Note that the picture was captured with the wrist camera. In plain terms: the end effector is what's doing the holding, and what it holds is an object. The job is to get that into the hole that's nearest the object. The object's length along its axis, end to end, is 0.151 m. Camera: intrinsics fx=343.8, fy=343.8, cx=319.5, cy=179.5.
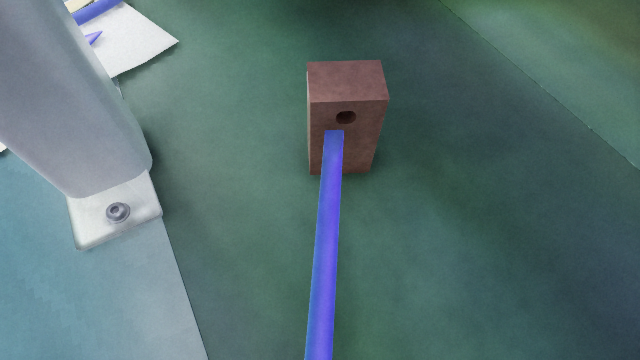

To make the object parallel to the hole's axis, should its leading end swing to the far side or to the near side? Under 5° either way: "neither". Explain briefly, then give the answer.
Leading end at (334, 130)
50 mm back along its center line: (326, 237)
If it were straight, that would be at (347, 238)
The difference has a component of 1.4 px to the near side
At about 1.02 px/mm, that's 1.4 / 1.02 = 1.4 mm
Its rear end leans asin(1.4 / 50) = 2° that way, so its leading end points to the far side
=> neither

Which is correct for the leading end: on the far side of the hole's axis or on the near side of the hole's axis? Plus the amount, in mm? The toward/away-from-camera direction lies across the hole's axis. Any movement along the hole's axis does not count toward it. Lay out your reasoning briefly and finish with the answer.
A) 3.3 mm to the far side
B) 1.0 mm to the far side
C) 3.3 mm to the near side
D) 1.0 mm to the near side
Leading end at (334, 130), hole at (346, 117)
Gap along the axis ≈ 7.0 mm
Pushed straight in, it lands at (332, 118)
Its miss has a component of 1.5 px to the near side
Scale that way ≈ 1.48 px/mm
Offset = 1.5 / 1.48 = 1.0 mm
=> D

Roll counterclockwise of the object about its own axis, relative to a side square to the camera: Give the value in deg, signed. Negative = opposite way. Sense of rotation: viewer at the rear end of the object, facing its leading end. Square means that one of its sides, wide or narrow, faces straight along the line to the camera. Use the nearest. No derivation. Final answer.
7

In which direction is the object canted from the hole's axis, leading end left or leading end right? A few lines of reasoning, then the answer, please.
Leading end at (334, 130)
50 mm back along its center line: (326, 237)
If it were straight, that would be at (347, 238)
The difference has a component of 20.3 px left
At about 2.76 px/mm, that's 20.3 / 2.76 = 7.4 mm
Its rear end leans asin(7.4 / 50) = 9° that way, so its leading end points right
=> Right
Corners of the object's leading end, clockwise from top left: (324, 129), (343, 129), (344, 131), (325, 131)
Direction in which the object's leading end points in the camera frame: [0.08, -0.85, 0.52]
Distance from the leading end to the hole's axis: 5.9 mm
